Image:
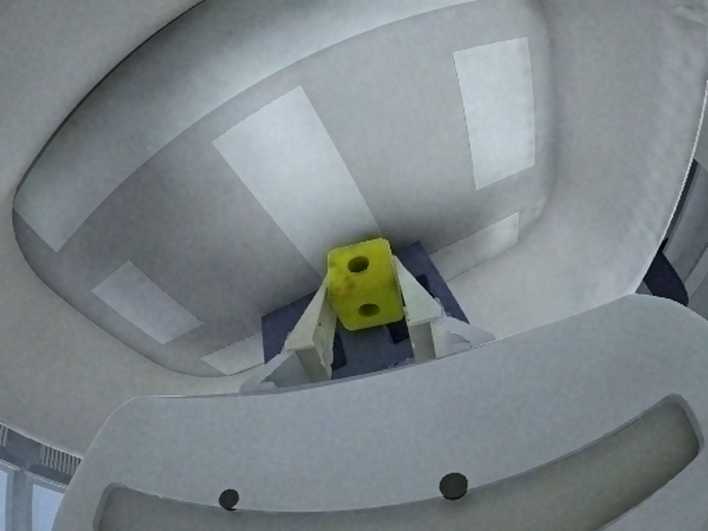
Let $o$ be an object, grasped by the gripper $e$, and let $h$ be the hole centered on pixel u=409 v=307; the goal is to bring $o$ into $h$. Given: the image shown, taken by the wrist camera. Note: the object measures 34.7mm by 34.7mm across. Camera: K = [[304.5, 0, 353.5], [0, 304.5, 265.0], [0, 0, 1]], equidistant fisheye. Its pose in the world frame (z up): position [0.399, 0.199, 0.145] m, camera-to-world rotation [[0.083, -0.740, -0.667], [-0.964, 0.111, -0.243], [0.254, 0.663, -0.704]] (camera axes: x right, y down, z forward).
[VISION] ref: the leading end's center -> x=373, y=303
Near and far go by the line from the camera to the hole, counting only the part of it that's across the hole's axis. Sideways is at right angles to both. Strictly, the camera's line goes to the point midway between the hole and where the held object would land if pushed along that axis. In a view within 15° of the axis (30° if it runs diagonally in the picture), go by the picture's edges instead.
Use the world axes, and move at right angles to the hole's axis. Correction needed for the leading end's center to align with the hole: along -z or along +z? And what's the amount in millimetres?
12.3 mm +z

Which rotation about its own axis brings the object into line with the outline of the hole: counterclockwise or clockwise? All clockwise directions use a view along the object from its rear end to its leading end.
Counterclockwise

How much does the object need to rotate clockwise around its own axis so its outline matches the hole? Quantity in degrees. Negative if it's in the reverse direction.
-11

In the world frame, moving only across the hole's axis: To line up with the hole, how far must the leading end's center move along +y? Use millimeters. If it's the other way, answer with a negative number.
-16.1

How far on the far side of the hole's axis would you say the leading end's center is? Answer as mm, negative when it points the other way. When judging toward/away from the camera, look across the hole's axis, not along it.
13.6

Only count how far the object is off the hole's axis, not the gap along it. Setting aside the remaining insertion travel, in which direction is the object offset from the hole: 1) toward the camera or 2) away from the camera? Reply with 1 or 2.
2

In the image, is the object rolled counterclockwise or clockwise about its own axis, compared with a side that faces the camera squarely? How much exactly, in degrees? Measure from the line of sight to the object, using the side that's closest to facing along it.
11° clockwise

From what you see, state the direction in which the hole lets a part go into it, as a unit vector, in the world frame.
[-0.89, -0.46, 0.00]

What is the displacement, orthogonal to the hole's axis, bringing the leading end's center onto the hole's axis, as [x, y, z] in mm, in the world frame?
[8.4, -16.1, 12.3]

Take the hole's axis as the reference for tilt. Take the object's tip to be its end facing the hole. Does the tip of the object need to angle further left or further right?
Further right
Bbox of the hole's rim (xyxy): [372, 272, 450, 346]
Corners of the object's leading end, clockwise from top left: x=344, y=287, x=396, y=275, x=405, y=320, x=346, y=332
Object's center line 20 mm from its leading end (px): x=365, y=282
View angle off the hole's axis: 33°
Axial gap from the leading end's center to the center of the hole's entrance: 2.7 mm
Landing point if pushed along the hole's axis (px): x=374, y=305
